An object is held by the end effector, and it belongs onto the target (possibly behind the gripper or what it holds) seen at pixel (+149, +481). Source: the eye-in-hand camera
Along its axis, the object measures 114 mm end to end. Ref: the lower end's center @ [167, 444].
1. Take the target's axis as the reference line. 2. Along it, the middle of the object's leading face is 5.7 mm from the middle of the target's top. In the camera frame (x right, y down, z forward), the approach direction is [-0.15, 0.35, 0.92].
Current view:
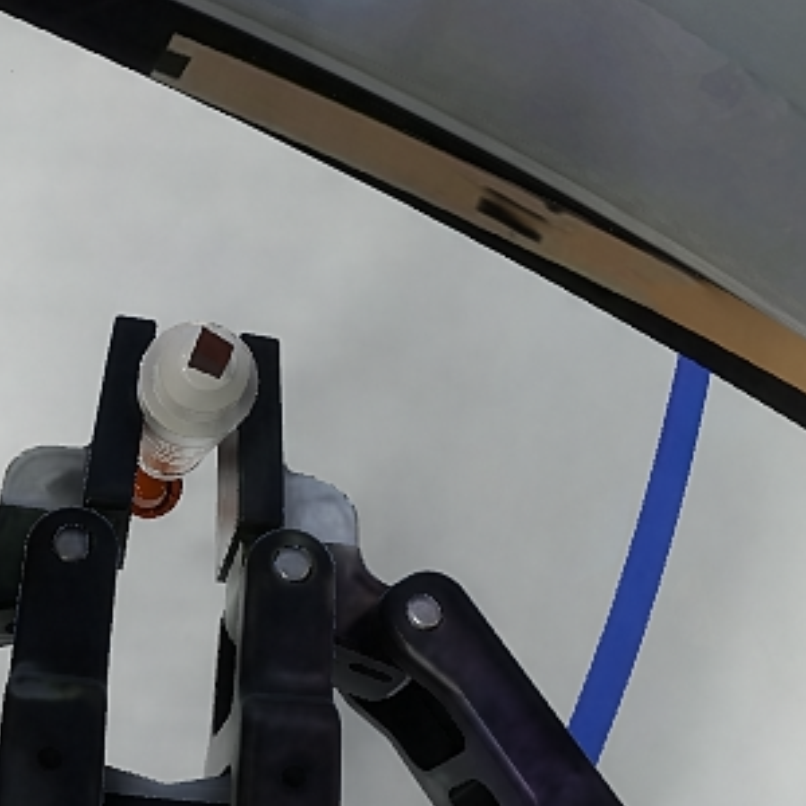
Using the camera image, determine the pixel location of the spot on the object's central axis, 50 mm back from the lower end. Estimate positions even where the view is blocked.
[180, 418]

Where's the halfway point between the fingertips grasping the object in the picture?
[189, 363]

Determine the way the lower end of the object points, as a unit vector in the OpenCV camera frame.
[-0.13, 0.29, 0.95]

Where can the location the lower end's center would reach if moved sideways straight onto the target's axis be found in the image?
[150, 479]

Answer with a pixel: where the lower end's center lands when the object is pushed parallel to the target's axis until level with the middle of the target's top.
[165, 448]

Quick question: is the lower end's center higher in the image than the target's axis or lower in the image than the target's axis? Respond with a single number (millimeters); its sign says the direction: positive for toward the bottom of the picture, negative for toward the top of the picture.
-9.0

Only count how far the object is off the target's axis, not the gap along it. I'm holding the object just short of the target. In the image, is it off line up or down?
up

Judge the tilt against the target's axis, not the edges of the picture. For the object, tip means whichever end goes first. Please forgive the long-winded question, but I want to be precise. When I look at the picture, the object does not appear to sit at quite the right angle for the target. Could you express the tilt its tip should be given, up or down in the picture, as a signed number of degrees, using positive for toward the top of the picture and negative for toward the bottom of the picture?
-3.8°

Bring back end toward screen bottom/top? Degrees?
Toward screen top, 3.8°

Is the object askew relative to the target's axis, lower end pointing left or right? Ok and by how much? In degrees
right, 1.1°

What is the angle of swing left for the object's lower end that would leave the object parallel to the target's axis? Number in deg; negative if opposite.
1.1
